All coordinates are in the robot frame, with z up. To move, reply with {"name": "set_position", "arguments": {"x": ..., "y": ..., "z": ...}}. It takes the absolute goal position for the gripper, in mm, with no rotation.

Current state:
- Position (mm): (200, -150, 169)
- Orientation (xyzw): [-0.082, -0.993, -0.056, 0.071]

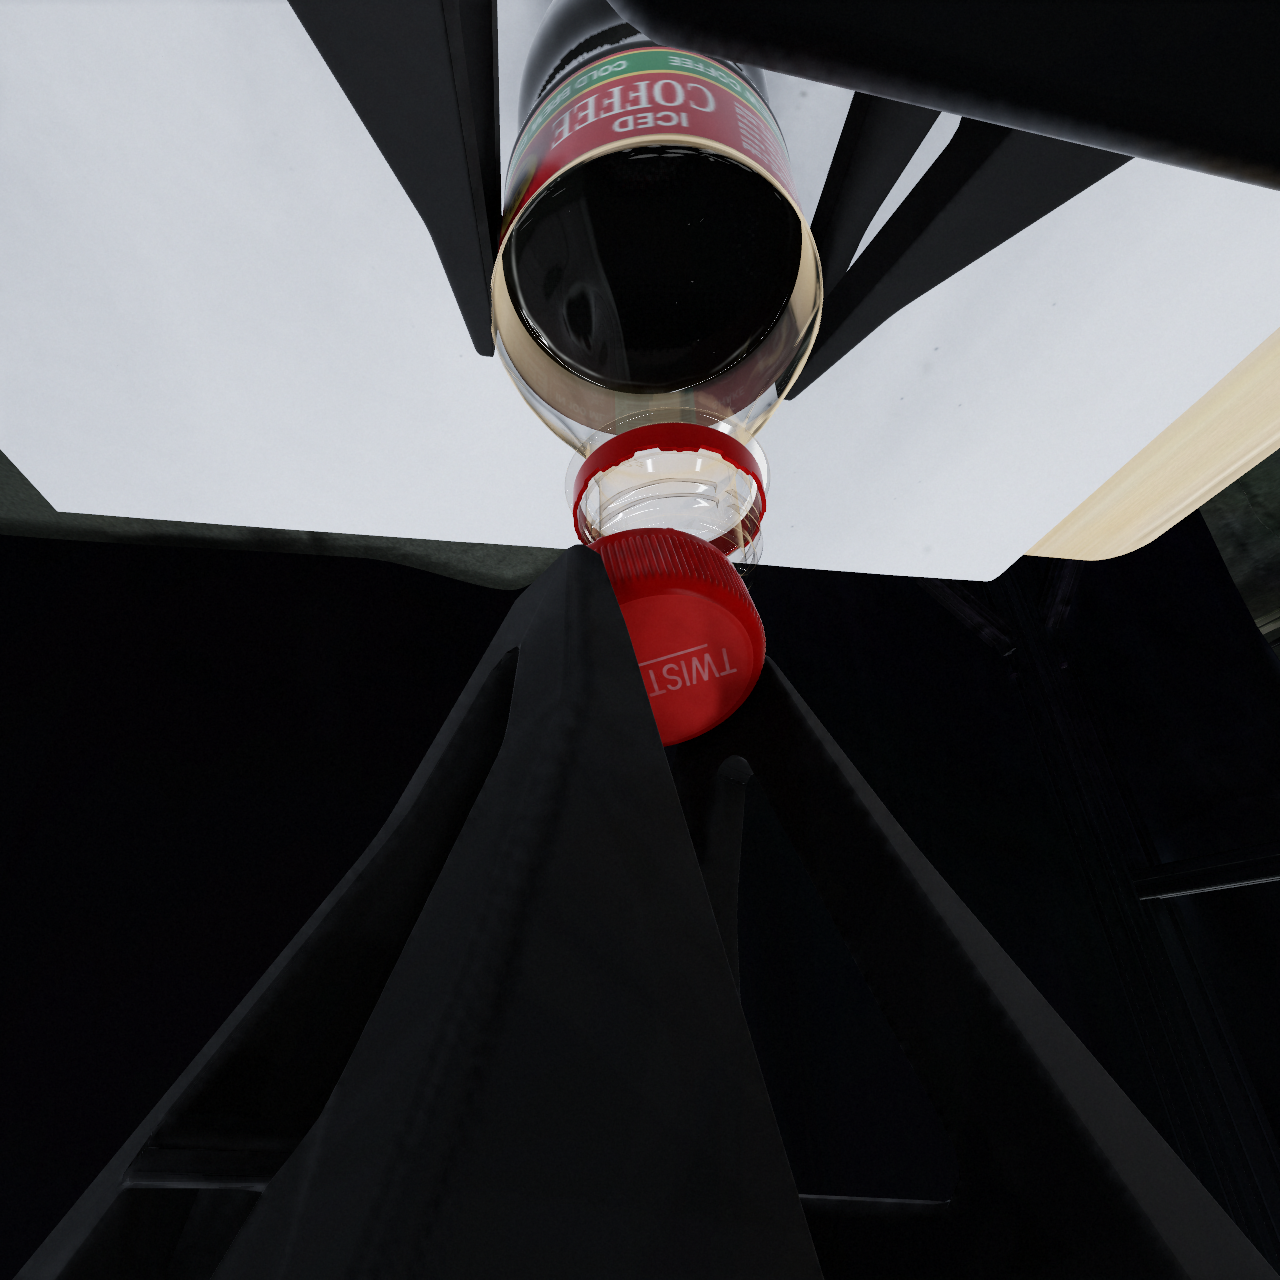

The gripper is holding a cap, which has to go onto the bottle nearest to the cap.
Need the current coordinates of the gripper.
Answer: (200, -150, 169)
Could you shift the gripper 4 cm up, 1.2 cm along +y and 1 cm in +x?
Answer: {"name": "set_position", "arguments": {"x": 210, "y": -138, "z": 209}}
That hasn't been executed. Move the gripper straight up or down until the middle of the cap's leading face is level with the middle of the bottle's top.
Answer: {"name": "set_position", "arguments": {"x": 200, "y": -150, "z": 162}}
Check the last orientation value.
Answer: [-0.082, -0.993, -0.056, 0.071]
